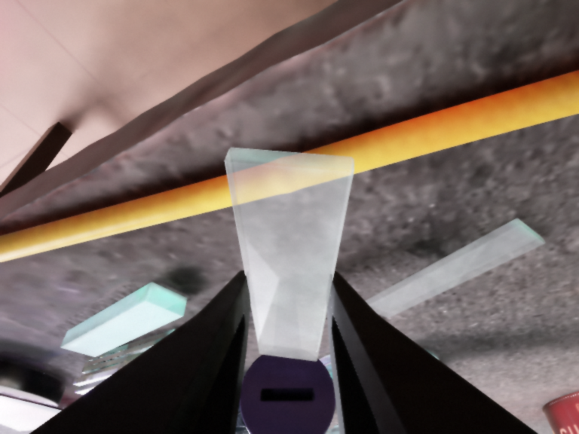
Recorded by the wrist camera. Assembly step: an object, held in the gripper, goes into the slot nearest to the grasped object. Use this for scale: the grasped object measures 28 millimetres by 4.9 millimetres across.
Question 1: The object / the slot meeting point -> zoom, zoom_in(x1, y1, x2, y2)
zoom_in(190, 200, 420, 430)
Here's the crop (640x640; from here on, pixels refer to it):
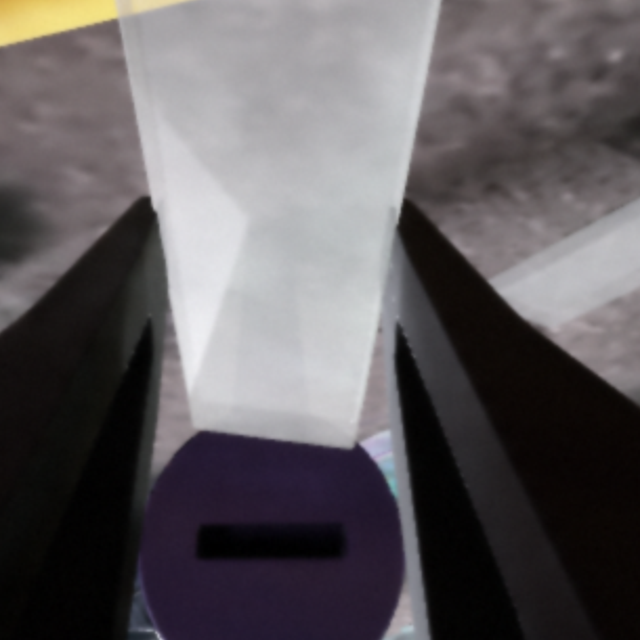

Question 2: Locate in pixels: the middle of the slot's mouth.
[271, 540]

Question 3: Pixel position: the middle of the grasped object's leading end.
[274, 425]

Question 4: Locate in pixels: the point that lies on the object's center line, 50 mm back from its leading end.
[275, 292]

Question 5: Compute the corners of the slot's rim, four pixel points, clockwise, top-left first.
[197, 524], [345, 522], [348, 557], [195, 559]

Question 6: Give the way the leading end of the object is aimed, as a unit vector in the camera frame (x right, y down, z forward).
[0.00, 0.66, 0.75]

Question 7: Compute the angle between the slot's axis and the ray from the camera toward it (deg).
14°

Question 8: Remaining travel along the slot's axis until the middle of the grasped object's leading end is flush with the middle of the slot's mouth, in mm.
Can't tell exactly when looking along the axis: about 17 to 38 mm. A look from the side would help.

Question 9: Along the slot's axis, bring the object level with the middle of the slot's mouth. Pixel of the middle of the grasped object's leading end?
[273, 487]

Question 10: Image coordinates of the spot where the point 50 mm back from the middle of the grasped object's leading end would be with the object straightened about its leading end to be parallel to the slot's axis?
[276, 289]

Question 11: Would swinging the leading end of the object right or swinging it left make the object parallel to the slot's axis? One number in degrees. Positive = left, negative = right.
0

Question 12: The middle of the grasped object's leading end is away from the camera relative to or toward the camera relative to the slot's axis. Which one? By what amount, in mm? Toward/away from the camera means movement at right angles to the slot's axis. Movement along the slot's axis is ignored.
Away, 9.8 mm

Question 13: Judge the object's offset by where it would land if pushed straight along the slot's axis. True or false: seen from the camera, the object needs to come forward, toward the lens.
True

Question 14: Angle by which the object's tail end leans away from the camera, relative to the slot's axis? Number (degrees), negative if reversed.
0

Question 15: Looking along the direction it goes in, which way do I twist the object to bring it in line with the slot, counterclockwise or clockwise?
Twist it 8° counterclockwise.
